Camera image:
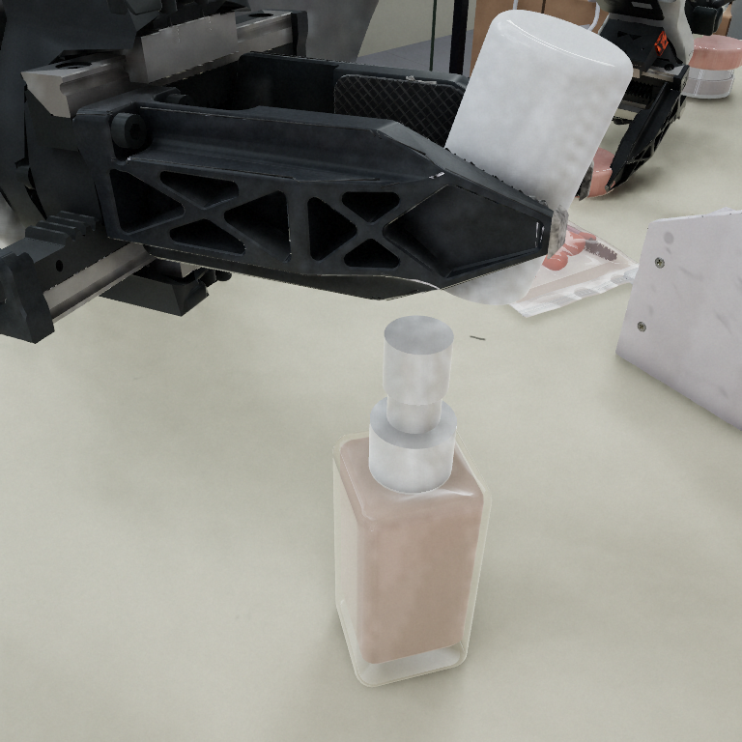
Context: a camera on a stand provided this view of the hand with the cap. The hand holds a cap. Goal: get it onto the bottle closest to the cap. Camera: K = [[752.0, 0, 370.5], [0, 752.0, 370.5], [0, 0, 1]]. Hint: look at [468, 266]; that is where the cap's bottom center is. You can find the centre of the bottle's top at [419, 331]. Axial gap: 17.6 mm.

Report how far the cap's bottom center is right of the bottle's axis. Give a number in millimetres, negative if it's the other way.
8
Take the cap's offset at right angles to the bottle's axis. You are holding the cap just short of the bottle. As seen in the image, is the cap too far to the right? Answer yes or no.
Yes
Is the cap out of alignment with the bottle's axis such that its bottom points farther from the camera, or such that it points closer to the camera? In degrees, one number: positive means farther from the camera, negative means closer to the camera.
1
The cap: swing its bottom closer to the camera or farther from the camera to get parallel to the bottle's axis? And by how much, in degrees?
closer, 1 degree
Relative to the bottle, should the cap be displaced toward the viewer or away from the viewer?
Away from the viewer
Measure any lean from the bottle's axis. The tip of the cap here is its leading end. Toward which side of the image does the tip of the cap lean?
Left
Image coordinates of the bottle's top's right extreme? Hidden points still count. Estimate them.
[454, 333]
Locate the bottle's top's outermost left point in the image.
[383, 328]
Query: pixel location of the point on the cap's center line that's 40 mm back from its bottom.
[560, 52]
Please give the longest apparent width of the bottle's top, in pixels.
70 px
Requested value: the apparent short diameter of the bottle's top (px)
39 px
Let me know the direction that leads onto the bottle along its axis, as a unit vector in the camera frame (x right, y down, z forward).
[-0.02, 0.80, 0.60]
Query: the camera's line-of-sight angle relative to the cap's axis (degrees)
61 degrees
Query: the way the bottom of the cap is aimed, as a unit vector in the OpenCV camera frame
[-0.27, 0.73, 0.62]
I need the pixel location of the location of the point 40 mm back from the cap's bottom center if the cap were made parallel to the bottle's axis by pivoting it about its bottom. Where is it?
[492, 38]
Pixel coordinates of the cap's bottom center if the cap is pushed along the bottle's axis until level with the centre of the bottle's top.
[460, 343]
